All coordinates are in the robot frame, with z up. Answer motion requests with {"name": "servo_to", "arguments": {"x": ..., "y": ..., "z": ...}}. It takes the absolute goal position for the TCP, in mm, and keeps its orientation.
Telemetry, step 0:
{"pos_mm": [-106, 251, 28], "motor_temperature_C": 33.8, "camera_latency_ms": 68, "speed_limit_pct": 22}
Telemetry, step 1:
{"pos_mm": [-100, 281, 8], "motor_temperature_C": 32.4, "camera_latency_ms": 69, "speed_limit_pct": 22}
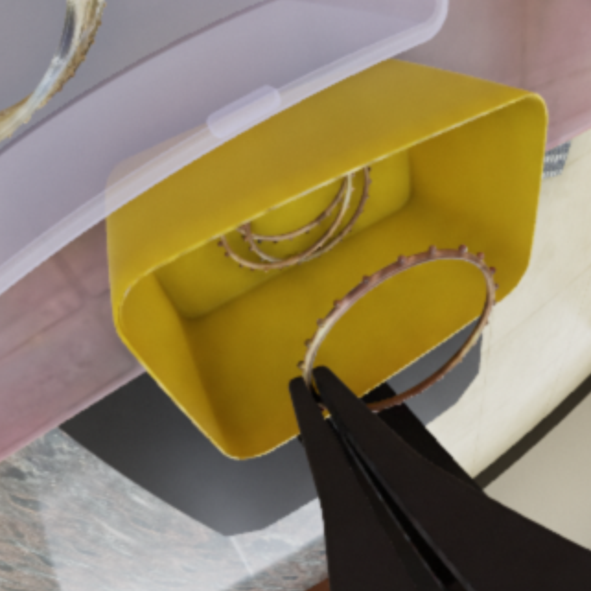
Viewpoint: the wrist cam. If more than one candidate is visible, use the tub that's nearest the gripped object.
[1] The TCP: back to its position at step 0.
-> {"name": "servo_to", "arguments": {"x": -106, "y": 251, "z": 28}}
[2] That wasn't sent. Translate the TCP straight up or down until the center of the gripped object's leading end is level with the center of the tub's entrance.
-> {"name": "servo_to", "arguments": {"x": -100, "y": 281, "z": -7}}
